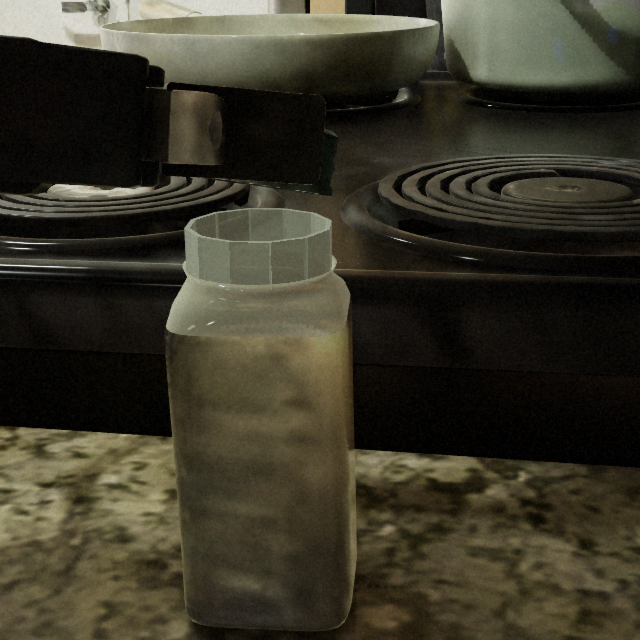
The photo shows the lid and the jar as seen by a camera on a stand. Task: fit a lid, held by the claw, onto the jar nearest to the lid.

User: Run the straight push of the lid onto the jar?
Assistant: Not yet. Tilt the lid's top 10 deg left and 12 deg to the near side, pivoting on its lower end. Shift the lid 3.0 mm right. Then push it straight on.
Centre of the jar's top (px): (258, 224)
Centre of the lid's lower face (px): (246, 184)
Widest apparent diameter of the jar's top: 146 px
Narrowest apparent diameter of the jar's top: 35 px
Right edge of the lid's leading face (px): (331, 197)
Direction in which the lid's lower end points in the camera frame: [-0.15, 0.98, 0.11]
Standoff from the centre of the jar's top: 10.8 mm
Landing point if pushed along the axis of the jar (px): (247, 224)
